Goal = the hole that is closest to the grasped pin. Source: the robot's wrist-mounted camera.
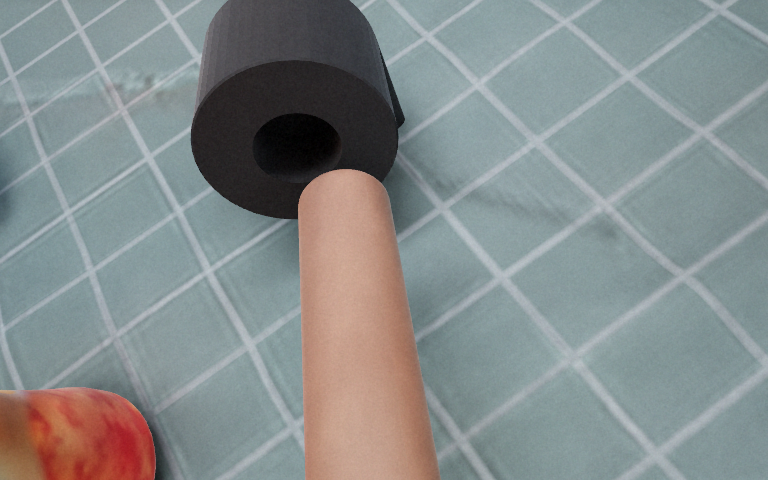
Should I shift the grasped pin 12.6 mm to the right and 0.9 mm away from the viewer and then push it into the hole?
No. That move goes the wrong way. Move the grasped pin 12.6 mm to the left and 0.9 mm away from the viewer. Then slide it straight in.
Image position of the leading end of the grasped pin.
[343, 198]
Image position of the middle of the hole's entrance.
[297, 150]
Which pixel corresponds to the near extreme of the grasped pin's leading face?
[342, 165]
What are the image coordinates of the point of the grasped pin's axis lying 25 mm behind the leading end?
[350, 263]
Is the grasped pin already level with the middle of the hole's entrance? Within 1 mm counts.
no
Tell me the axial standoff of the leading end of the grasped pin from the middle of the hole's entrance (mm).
24.5
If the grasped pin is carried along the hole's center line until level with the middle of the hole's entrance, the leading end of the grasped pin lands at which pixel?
[337, 145]
